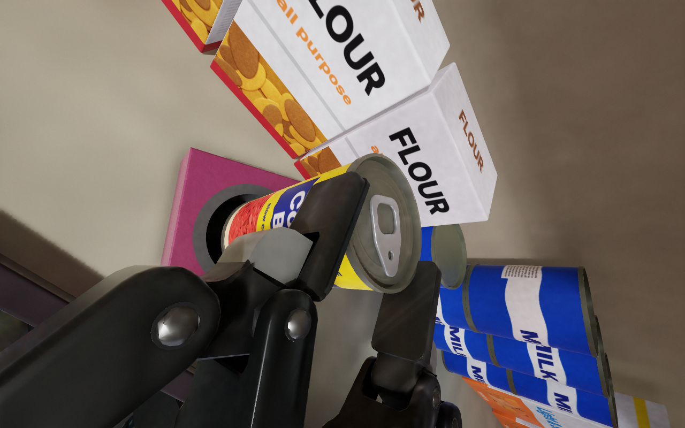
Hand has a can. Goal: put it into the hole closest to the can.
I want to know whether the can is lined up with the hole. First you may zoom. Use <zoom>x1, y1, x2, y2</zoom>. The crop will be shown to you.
<zoom>150, 70, 440, 360</zoom>
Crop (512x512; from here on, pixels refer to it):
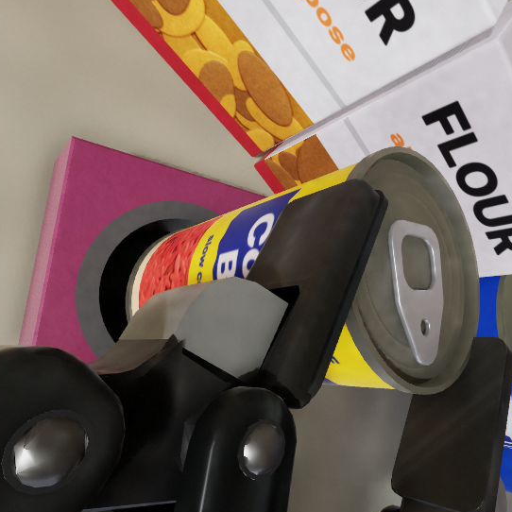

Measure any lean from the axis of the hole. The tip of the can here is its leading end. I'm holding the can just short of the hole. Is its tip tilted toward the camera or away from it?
Toward the camera.

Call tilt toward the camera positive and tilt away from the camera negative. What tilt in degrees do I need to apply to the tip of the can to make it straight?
-5°

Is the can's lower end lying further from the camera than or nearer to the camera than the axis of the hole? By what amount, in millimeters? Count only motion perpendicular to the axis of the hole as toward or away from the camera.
further, 5.1 mm

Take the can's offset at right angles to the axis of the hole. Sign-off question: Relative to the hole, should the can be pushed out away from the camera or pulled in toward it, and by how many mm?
In toward the camera, 5.1 mm

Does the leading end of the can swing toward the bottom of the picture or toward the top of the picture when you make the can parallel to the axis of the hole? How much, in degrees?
up, 1°

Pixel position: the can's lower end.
(202, 301)

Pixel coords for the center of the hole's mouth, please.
(183, 293)

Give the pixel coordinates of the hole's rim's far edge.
(249, 285)

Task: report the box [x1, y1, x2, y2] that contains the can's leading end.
[125, 228, 262, 377]

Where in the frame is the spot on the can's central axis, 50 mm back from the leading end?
(295, 286)

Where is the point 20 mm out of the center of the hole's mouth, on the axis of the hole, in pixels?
(208, 289)

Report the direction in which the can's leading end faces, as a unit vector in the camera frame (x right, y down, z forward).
[-0.74, 0.15, 0.66]

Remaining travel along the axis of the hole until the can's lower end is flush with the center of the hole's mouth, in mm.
3.6 mm

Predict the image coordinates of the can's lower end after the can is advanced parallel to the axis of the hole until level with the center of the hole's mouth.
(197, 301)

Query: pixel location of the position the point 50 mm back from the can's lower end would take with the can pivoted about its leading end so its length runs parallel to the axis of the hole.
(283, 292)

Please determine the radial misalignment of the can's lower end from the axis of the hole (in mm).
6.3 mm
